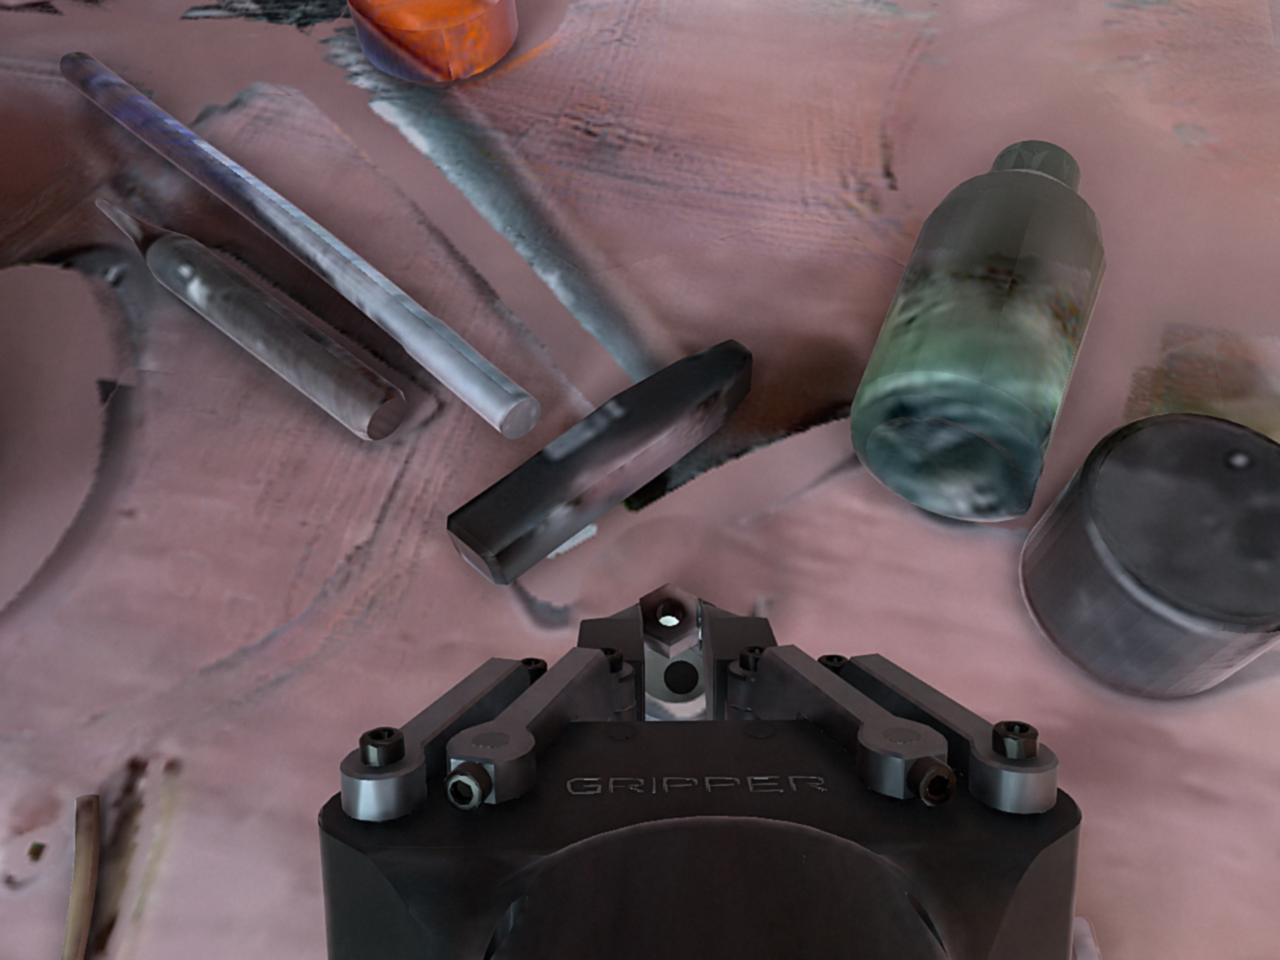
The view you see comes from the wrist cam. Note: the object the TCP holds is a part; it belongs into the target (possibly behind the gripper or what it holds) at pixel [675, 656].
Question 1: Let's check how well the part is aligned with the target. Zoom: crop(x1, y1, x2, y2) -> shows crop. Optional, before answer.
crop(560, 560, 780, 780)
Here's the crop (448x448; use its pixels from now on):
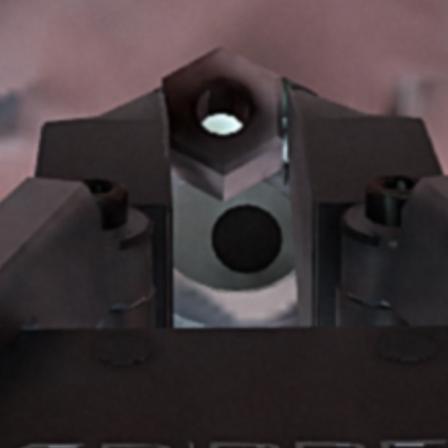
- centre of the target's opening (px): (234, 197)
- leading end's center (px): (221, 140)
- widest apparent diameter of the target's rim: 194 px
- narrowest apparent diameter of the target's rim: 183 px
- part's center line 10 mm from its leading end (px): (222, 107)
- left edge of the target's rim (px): (138, 192)
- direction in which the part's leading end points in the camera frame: [0.01, 0.51, 0.86]
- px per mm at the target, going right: 7.7
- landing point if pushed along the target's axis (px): (218, 218)
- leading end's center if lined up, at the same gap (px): (239, 116)
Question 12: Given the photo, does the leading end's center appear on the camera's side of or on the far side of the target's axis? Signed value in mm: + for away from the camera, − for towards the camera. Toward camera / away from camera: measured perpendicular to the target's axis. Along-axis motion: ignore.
-3.1
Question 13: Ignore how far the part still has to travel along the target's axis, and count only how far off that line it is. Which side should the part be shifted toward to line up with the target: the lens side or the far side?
the far side
